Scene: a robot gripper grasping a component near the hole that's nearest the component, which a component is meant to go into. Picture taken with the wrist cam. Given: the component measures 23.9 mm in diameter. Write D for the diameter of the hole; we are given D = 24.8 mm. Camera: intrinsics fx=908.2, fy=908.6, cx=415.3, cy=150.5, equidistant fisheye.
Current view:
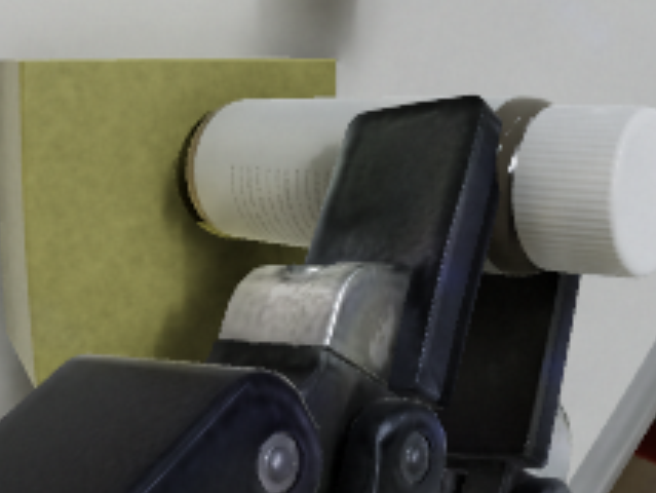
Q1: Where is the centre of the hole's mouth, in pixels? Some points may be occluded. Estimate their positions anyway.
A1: [241, 171]

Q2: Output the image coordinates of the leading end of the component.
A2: [235, 168]

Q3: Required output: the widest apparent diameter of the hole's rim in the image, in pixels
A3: 137 px

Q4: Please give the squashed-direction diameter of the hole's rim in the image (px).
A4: 125 px

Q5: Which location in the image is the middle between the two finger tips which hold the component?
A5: [476, 170]

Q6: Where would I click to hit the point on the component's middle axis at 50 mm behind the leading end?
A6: [468, 182]

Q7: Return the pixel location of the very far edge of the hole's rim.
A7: [300, 188]

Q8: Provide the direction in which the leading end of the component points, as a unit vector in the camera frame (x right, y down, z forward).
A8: [-0.77, -0.03, 0.63]

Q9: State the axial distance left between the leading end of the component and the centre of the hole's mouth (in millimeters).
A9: 4 mm

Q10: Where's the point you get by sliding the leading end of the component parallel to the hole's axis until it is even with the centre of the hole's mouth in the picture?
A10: [226, 165]

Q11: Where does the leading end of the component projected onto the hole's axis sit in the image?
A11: [250, 173]

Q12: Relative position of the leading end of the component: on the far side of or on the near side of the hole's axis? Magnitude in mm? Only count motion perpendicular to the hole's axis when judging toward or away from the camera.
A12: near side, 3 mm

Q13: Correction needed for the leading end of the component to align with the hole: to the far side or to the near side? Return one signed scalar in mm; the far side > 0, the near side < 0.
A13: +3

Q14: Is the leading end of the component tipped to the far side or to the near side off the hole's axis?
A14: near side

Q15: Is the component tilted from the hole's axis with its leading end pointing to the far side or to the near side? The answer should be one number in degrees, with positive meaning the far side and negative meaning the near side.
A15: -16
